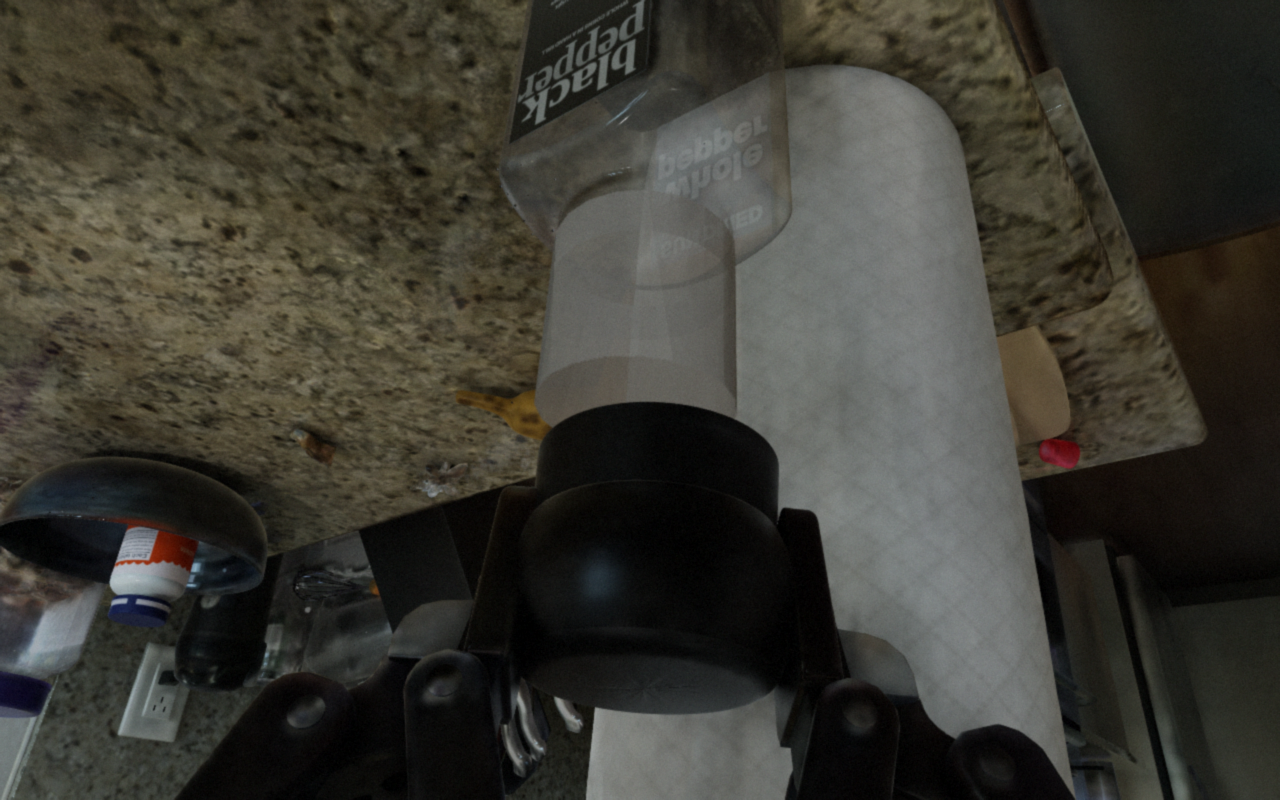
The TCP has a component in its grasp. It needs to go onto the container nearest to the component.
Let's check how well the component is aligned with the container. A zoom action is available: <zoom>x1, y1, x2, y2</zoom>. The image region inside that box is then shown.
<zoom>380, 230, 940, 790</zoom>
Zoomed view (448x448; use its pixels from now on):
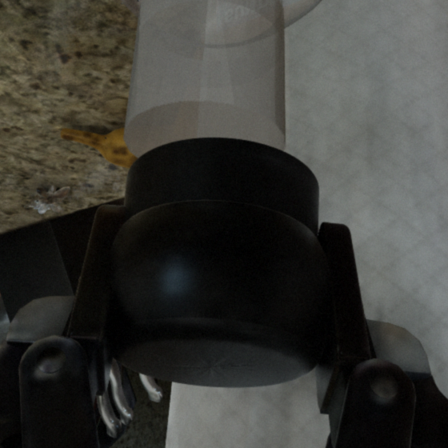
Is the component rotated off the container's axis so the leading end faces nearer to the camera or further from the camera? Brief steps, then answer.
Leading end at (222, 188)
30 mm back along its center line: (214, 306)
If it were straight, that would be at (217, 309)
The difference has a component of 2.5 px nearer to the camera
At about 1.15 px/mm, that's 2.5 / 1.15 = 2.2 mm
Its tail end leans asin(2.2 / 30) = 4° that way, so its leading end points further from the camera
Answer: further
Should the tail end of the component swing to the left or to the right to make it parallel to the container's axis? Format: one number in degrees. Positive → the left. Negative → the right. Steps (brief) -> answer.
Leading end at (222, 188)
30 mm back along its center line: (214, 306)
If it were straight, that would be at (217, 309)
The difference has a component of 2.9 px to the left
At about 4.43 px/mm, that's 2.9 / 4.43 = 0.7 mm
Its tail end leans asin(0.7 / 30) = 1° that way, so its leading end points to the right
Answer: -1
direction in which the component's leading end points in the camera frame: [0.07, -0.84, 0.55]
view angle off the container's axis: 62 degrees
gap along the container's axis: 12.5 mm
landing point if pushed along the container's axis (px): (224, 144)
